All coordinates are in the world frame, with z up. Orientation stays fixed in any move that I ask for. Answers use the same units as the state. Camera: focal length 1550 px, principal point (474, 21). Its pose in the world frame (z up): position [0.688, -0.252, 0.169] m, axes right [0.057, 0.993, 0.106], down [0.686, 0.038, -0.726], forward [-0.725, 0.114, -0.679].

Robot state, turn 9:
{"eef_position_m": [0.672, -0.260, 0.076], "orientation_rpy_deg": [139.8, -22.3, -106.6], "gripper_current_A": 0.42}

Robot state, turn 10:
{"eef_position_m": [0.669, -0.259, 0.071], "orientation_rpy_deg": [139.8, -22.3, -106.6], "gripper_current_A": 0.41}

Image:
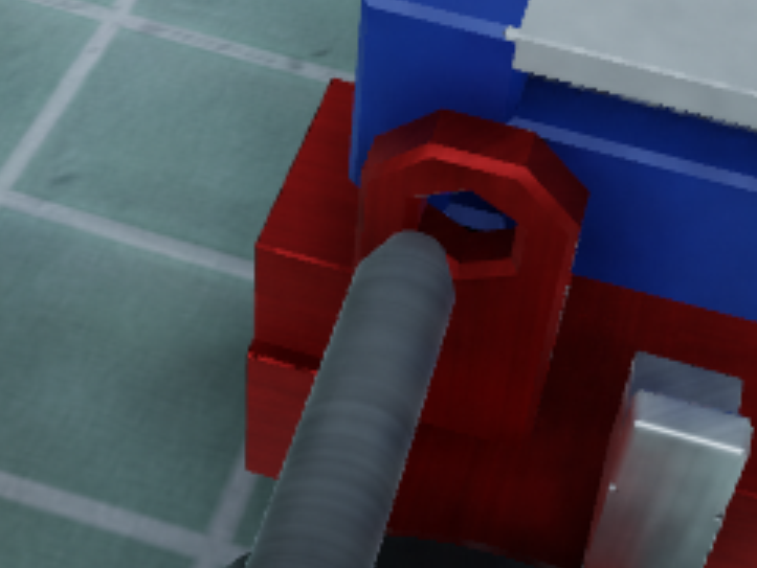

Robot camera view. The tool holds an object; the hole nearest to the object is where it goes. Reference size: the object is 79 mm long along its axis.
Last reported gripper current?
0.41 A
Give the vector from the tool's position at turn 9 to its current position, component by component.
[-0.003, 0.001, -0.005]
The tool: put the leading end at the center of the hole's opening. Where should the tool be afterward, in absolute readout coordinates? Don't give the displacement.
[0.663, -0.254, 0.065]
